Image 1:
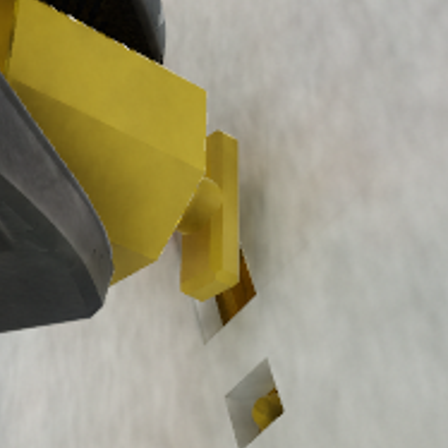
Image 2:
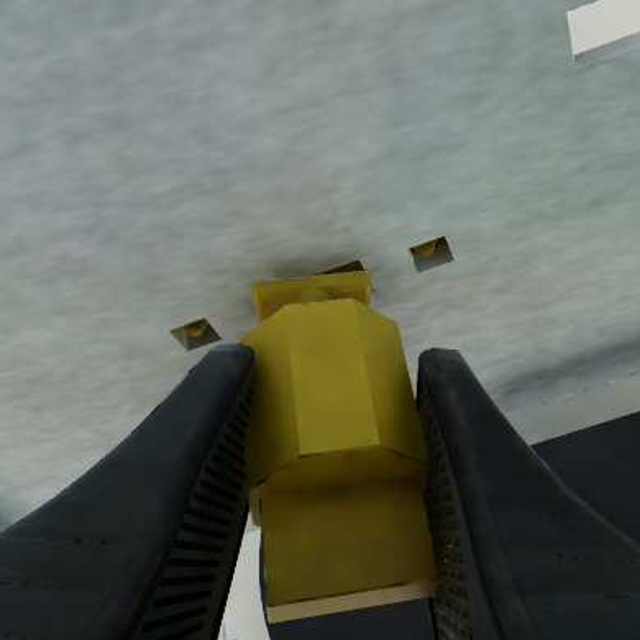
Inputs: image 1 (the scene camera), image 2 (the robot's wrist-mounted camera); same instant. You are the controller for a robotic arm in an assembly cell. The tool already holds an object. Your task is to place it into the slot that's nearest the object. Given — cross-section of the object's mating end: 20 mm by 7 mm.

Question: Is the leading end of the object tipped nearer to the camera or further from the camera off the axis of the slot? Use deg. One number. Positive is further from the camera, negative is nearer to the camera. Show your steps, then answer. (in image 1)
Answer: Leading end at [224, 219]
20 mm back along its center line: [89, 156]
If it were straight, that would be at [91, 154]
The difference has a component of 0.8 px further from the camera
At about 4.33 px/mm, that's 0.8 / 4.33 = 0.2 mm
Its rear end leans asin(0.2 / 20) = 1° that way, so its leading end points nearer to the camera
=> -1

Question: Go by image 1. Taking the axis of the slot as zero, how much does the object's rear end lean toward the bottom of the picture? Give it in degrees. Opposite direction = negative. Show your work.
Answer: Leading end at [224, 219]
20 mm back along its center line: [89, 156]
If it were straight, that would be at [91, 154]
The difference has a component of 2.4 px toward the bottom of the picture
At about 9.21 px/mm, that's 2.4 / 9.21 = 0.3 mm
Its rear end leans asin(0.3 / 20) = 1° that way, so its leading end points toward the top of the picture
=> 1

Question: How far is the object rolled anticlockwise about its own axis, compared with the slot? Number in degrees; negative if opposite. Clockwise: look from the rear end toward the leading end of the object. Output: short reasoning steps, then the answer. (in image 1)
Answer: Across its leading end, its midline runs from [223, 297] to [225, 148]
Matched to the slot, that would run from [244, 281] to [206, 163]
So it's rolled about 20° clockwise
=> -20

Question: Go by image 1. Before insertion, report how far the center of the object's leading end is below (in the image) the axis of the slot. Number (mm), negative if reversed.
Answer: -4.1

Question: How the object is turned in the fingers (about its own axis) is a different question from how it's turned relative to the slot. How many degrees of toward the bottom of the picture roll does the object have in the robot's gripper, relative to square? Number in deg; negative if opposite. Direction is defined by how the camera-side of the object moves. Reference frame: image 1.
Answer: 0

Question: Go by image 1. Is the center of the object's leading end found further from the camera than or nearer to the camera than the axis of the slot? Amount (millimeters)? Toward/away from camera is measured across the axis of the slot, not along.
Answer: Nearer, 4.7 mm
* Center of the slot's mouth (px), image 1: [207, 249]
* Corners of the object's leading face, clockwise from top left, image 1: [206, 159], [244, 136], [244, 286], [203, 307]
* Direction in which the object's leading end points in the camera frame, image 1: [0.75, 0.44, 0.50]
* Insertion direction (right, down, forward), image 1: [0.74, 0.45, 0.50]
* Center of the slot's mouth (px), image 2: [311, 295]
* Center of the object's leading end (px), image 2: [310, 285]
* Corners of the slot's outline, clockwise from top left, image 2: [246, 300], [359, 262], [374, 290], [266, 327]
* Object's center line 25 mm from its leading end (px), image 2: [327, 411]
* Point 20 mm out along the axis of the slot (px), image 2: [323, 388]
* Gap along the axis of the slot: 2.9 mm
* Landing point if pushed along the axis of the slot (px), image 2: [308, 273]
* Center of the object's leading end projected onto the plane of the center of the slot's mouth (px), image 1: [242, 227]

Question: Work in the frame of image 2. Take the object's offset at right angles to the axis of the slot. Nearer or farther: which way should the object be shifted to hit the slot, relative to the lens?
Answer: Farther
